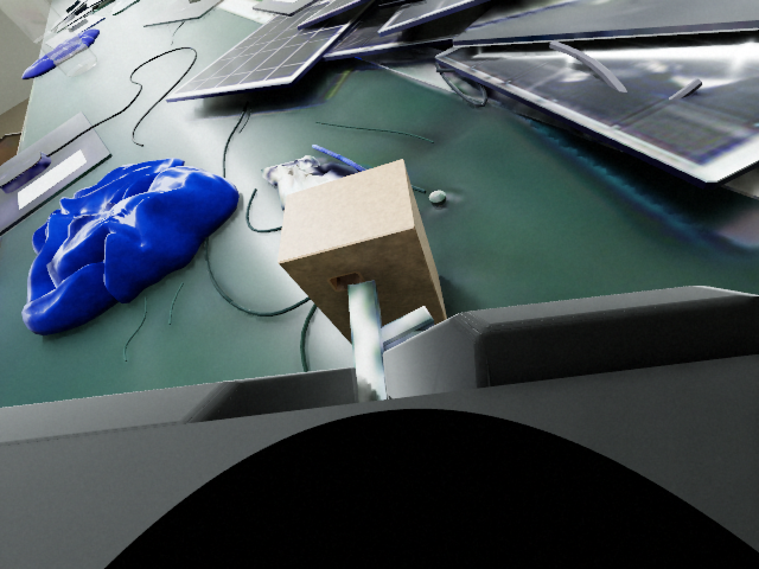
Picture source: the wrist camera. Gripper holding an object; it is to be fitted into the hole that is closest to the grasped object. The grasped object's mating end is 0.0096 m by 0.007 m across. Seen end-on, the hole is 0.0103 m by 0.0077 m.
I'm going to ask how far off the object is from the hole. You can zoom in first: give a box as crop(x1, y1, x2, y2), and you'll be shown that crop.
crop(250, 230, 430, 410)
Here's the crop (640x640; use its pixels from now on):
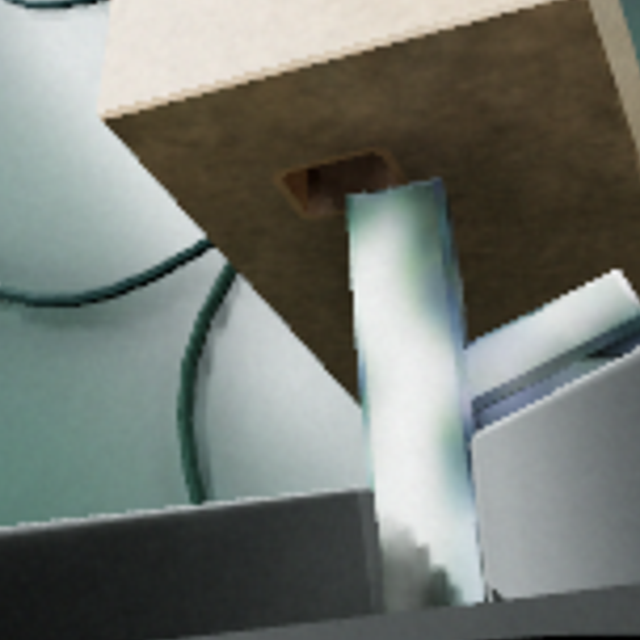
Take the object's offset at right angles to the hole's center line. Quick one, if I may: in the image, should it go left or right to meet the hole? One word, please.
left
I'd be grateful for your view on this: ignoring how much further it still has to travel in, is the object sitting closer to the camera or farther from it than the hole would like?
closer
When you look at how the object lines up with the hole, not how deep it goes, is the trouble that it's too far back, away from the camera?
No
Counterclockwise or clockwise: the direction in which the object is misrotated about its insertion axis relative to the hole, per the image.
clockwise
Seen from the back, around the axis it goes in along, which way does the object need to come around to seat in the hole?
Counterclockwise
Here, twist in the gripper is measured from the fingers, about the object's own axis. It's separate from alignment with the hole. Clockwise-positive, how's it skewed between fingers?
-7°
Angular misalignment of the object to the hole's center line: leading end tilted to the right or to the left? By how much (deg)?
0°
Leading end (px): (400, 201)
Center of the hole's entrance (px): (343, 185)
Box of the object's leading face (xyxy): [344, 173, 453, 227]
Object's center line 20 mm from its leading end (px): (407, 394)
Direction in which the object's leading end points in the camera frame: [-0.06, -0.82, 0.57]
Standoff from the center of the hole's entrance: 4 mm
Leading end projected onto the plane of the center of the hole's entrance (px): (398, 165)
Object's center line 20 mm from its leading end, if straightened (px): (408, 393)
